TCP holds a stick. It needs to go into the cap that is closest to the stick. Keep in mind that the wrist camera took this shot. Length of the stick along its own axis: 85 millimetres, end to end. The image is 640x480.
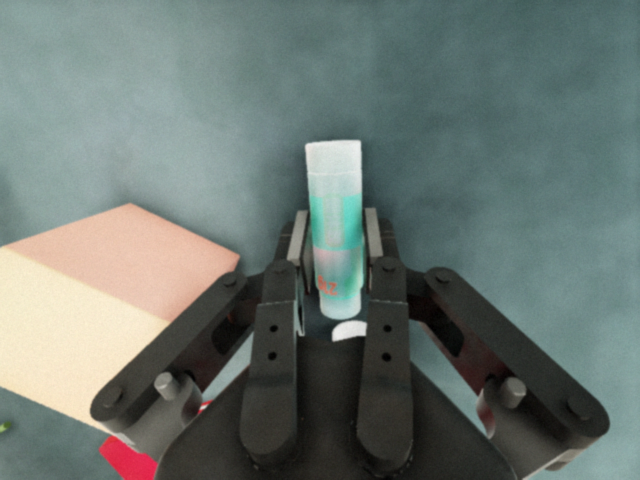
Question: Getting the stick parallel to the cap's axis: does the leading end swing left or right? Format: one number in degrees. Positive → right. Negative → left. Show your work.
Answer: Leading end at (340, 308)
50 mm back along its center line: (336, 218)
If it were straight, that would be at (335, 218)
The difference has a component of 1.3 px right
At about 2.08 px/mm, that's 1.3 / 2.08 = 0.6 mm
Its back end leans asin(0.6 / 50) = 1° that way, so its leading end points left
Answer: 1
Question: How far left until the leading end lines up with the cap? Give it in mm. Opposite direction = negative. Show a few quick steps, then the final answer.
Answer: Leading end at (340, 308), cap at (353, 332)
Gap along the axis ≈ 17.5 mm
Pushed straight in, it lands at (342, 335)
Its miss has a component of 11.8 px left
Scale that way ≈ 1.8 px/mm
Offset = 11.8 / 1.8 = 6.6 mm
Answer: -6.6
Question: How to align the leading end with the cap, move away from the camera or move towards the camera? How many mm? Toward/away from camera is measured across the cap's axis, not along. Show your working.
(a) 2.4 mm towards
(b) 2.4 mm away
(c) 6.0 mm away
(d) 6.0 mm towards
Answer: Leading end at (340, 308), cap at (353, 332)
Gap along the axis ≈ 17.5 mm
Pushed straight in, it lands at (342, 335)
Its miss has a component of 2.6 px towards the camera
Scale that way ≈ 1.1 px/mm
Offset = 2.6 / 1.1 = 2.4 mm
Answer: b
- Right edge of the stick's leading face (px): (360, 307)
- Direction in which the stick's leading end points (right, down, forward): [0.06, 0.94, 0.35]
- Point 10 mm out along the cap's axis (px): (353, 317)
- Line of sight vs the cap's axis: 54°
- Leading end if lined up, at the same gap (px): (352, 305)
